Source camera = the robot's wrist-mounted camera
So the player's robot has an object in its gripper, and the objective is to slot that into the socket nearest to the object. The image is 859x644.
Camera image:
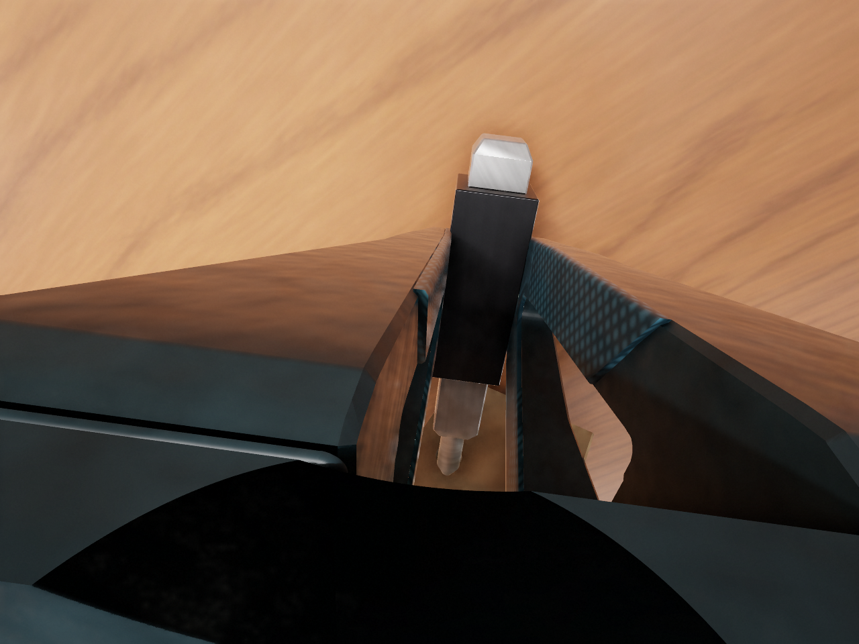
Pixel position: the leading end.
[446, 472]
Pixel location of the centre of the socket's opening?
[448, 456]
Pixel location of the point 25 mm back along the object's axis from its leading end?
[460, 390]
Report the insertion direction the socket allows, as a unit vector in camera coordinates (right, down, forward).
[-0.09, 0.77, 0.64]
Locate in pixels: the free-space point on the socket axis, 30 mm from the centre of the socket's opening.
[464, 375]
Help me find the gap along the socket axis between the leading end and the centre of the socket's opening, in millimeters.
2.1
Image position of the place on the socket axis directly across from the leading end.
[449, 451]
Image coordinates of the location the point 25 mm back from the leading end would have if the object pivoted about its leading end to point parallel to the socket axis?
[459, 405]
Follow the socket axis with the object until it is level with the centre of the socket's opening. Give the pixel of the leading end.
[445, 477]
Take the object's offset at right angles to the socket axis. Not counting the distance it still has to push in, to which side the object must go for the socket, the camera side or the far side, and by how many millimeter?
To the far side, 6.4 mm.
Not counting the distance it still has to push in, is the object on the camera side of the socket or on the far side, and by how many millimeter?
On the camera side, 6.4 mm.
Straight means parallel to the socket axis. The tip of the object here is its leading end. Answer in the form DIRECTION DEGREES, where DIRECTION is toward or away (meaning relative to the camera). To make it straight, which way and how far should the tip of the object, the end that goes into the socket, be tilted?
away 12
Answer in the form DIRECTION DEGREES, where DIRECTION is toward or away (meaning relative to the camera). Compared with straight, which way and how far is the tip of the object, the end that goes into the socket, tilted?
toward 12
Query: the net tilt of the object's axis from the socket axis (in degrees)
12
